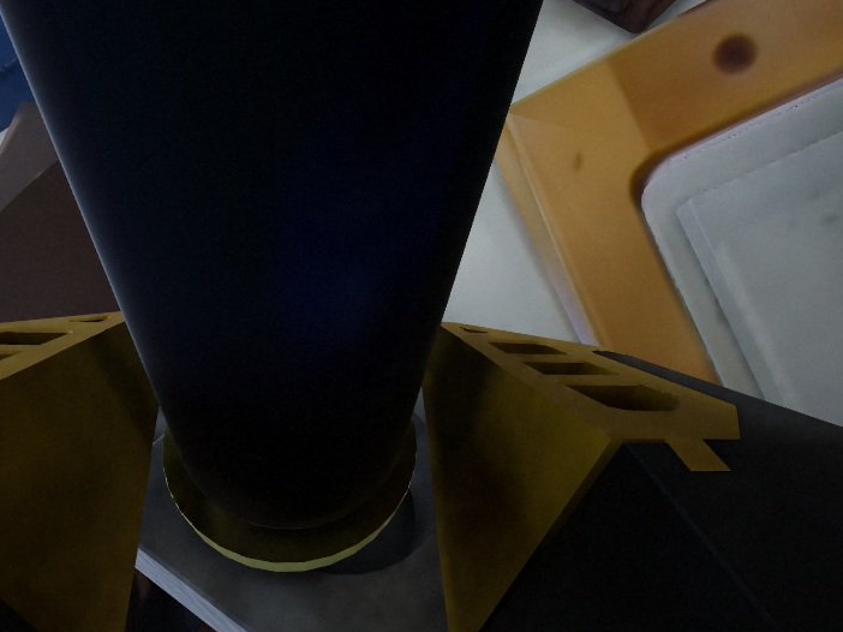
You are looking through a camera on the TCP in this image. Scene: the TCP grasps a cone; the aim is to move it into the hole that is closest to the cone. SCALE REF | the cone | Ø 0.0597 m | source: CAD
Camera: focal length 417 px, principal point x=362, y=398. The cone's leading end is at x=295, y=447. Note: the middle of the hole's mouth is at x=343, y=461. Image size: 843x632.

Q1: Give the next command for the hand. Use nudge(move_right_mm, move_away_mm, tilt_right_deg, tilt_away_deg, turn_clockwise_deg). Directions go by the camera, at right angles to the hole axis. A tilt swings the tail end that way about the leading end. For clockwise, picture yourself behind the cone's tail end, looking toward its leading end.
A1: nudge(13.5, 4.3, 4, 6, 0)
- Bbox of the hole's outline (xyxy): [231, 378, 446, 574]
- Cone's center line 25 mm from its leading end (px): x=294, y=396
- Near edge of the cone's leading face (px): x=260, y=569
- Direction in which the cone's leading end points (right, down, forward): [-0.13, 0.52, 0.84]
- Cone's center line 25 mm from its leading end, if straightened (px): x=304, y=388
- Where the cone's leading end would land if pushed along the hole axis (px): x=293, y=463
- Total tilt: 7°
